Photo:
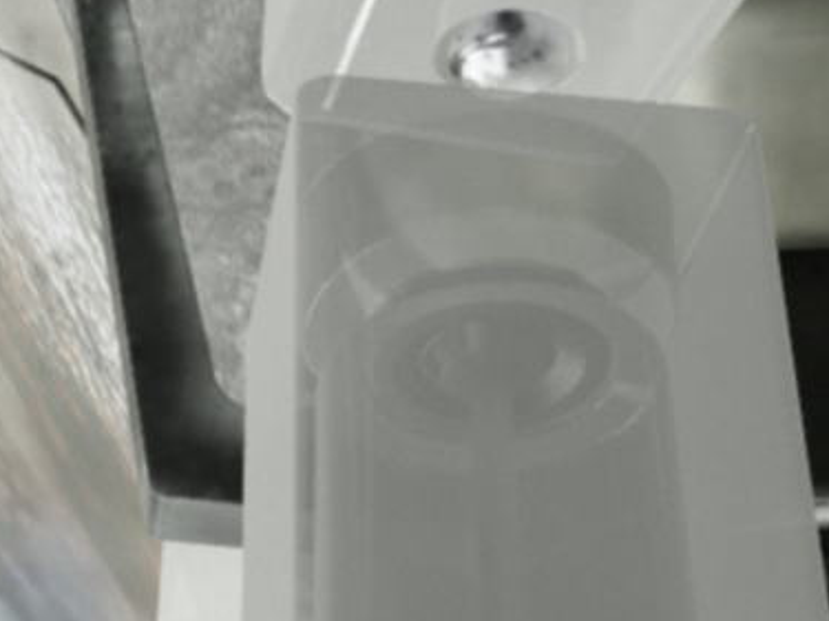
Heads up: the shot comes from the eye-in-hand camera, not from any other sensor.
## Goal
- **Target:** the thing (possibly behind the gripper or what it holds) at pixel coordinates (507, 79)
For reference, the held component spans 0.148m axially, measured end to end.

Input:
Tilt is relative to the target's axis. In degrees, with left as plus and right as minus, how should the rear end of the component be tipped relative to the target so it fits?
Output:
+3°

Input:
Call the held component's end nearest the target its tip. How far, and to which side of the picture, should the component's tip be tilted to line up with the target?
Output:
3° to the right

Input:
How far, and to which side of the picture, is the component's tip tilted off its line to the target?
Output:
3° to the left

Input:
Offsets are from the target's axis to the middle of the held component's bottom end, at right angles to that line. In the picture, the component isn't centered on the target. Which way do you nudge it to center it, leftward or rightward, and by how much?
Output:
Rightward, 2.6 mm

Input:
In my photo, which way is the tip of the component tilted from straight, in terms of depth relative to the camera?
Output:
Away from the camera

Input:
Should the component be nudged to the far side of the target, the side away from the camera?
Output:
No
